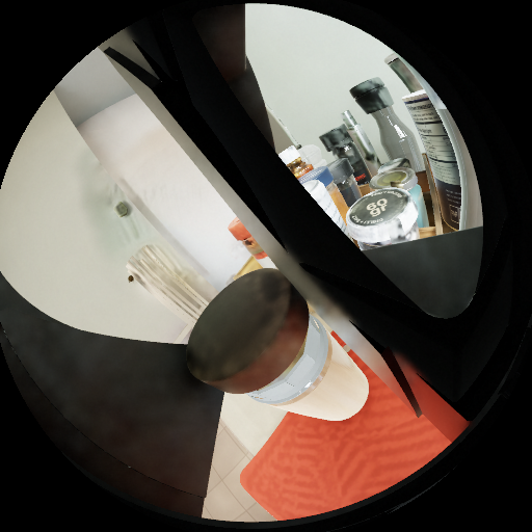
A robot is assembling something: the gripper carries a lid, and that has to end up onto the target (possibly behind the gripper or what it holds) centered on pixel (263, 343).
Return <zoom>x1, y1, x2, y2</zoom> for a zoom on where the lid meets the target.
<zoom>170, 230, 360, 420</zoom>
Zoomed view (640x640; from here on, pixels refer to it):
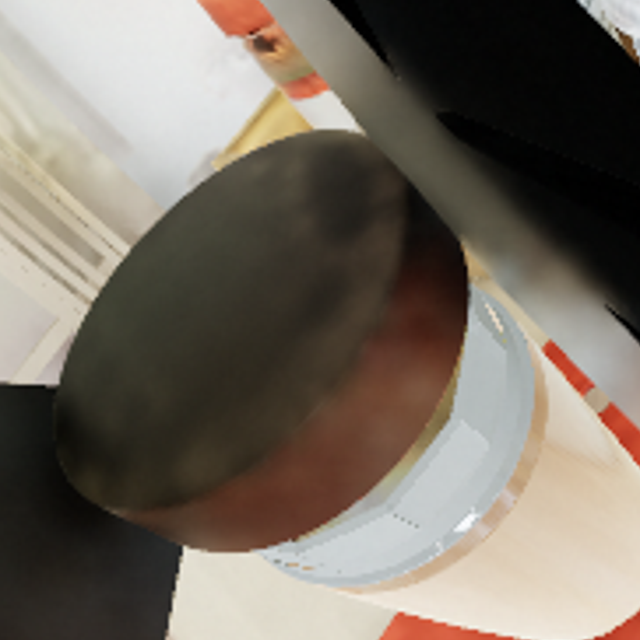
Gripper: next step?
It's lined up and straight, so guide it straight on.
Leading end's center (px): [273, 352]
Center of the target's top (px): [313, 381]
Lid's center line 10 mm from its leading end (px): [216, 306]
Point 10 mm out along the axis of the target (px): [260, 341]
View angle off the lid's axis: 53.1°
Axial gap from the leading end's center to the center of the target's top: 7.3 mm
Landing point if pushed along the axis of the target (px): [311, 381]
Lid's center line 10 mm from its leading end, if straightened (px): [215, 306]
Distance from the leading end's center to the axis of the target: 0.4 mm
